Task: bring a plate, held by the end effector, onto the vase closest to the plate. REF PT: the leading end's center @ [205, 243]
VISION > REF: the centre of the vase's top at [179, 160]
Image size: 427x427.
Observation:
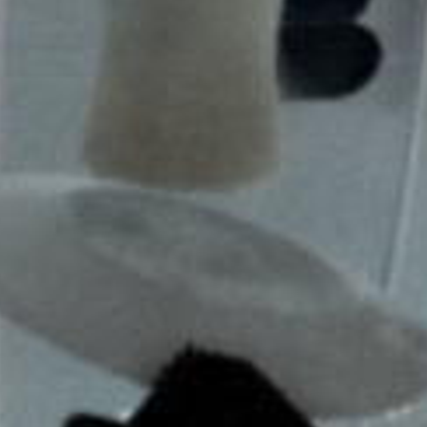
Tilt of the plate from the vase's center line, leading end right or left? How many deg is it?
13° right

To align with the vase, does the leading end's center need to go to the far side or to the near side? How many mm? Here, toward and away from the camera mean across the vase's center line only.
Hard to tell from this view: probably between 7 mm to the near side and 9 mm to the far side. A closer look or another angle would help.

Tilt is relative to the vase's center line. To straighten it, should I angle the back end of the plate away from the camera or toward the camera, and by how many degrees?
Away from the camera, 5 degrees

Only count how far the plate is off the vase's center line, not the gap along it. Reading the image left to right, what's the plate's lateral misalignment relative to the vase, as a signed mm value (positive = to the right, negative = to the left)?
+9 mm
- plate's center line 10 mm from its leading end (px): [195, 273]
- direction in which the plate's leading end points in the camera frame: [0.30, -0.95, -0.11]
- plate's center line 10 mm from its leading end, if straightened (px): [202, 274]
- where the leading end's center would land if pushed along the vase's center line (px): [211, 162]
